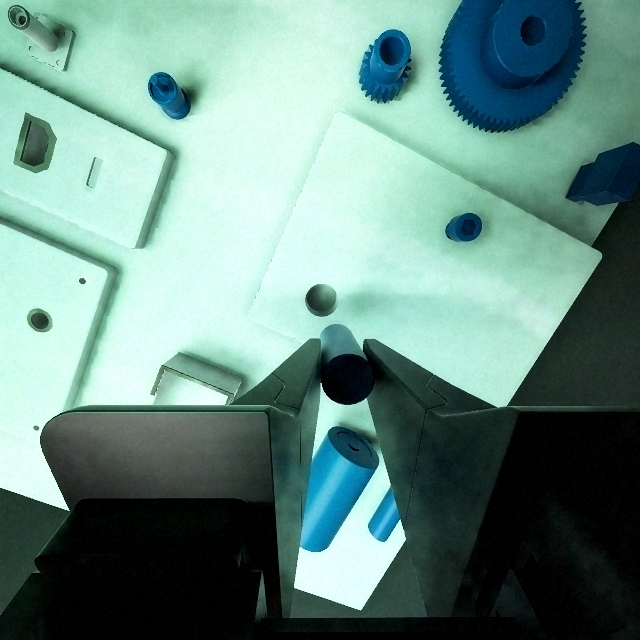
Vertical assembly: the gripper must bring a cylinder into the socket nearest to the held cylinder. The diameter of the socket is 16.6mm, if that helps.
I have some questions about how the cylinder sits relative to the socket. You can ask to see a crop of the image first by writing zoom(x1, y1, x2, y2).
zoom(250, 270, 420, 440)
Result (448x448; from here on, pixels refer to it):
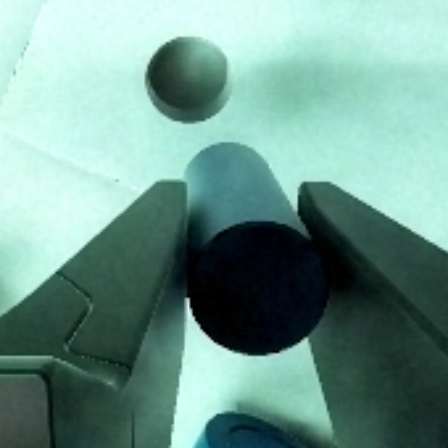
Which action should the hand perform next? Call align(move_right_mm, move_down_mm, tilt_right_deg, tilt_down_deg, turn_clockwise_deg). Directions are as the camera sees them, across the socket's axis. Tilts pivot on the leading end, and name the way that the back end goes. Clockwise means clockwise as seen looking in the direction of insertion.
align(-5.7, -15.0, 0, 3, 0)
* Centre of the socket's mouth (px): [189, 80]
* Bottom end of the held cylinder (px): [227, 187]
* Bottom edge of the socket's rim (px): [189, 123]
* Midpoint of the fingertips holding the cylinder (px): [233, 217]
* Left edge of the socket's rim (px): [145, 80]
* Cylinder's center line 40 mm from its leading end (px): [250, 264]
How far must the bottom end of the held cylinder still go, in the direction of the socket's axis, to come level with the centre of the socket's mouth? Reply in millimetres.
Hard to tell from nearly end-on: roughly 16 to 32 mm. A look from the side would help.
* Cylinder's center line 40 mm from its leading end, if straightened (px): [253, 279]
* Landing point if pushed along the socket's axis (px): [218, 155]
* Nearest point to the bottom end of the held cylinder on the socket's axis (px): [194, 100]
